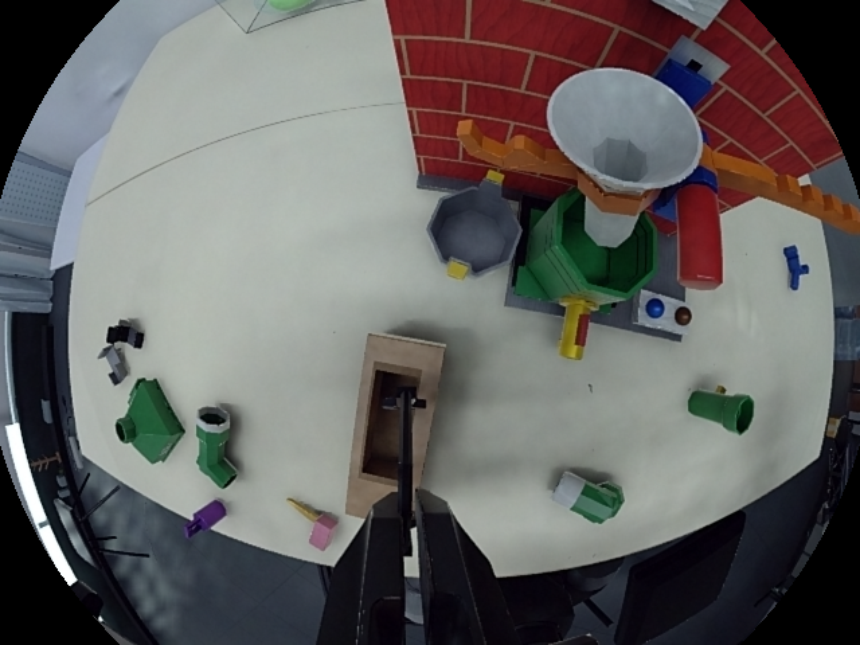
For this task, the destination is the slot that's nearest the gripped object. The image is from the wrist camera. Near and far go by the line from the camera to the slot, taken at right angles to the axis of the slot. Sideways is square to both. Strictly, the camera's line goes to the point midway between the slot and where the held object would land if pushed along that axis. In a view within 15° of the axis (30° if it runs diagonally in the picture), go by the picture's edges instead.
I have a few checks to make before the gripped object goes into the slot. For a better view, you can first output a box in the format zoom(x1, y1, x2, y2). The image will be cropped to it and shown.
zoom(120, 265, 500, 645)
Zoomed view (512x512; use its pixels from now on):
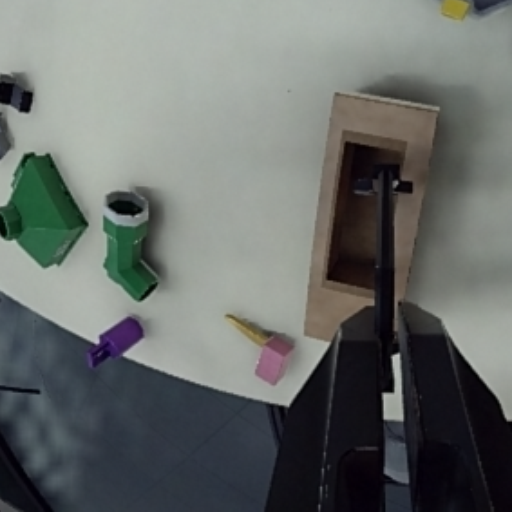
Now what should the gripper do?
Swing the gripped object's rear end 21° further from the camera, pivoting on its leading end. Twist it 8° clockwise, as seen from its rear end. Move the gripped object 14.6 mm to the left and 5.7 mm nearer to the camera. Then guide it straight in.
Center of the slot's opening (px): [361, 220]
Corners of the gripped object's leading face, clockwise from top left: [368, 184], [398, 185], [394, 340], [364, 339]
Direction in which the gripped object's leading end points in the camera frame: [-0.09, 0.35, 0.93]
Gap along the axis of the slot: 19.6 mm
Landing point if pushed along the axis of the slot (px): [387, 245]
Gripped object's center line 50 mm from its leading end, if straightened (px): [356, 333]
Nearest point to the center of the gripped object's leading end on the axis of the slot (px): [351, 235]
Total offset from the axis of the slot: 15.7 mm
